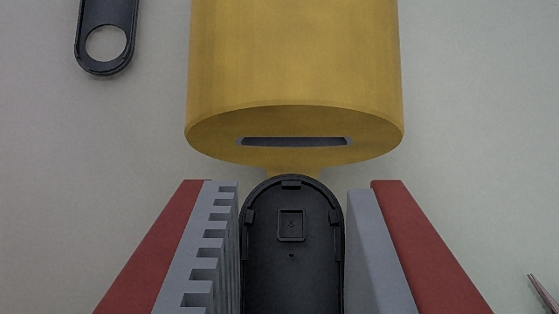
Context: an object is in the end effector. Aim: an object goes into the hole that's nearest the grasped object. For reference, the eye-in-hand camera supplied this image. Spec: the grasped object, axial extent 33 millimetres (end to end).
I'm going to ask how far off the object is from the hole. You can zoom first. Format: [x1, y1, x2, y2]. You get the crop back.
[190, 34, 470, 314]
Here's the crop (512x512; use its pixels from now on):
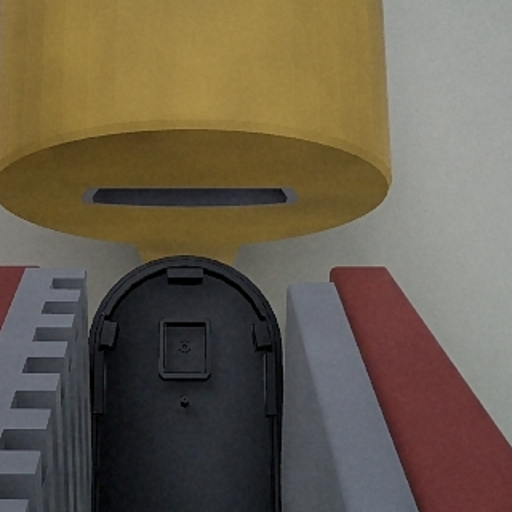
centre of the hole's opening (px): (189, 197)
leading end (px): (185, 255)
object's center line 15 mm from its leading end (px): (184, 458)
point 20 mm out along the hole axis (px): (189, 450)
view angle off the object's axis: 74.6 degrees
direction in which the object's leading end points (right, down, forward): [0.01, -0.96, 0.29]
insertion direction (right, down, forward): [0.01, -0.96, 0.27]
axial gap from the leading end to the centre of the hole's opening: 5.9 mm
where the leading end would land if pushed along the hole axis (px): (185, 180)
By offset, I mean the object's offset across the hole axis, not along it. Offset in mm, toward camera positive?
4.6 mm
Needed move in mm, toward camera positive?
-4.6 mm
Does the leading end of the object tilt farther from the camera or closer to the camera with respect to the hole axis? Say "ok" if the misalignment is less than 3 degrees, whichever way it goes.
ok
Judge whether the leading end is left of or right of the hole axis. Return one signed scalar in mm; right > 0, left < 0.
-0.4
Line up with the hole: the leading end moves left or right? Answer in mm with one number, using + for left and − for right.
-0.4
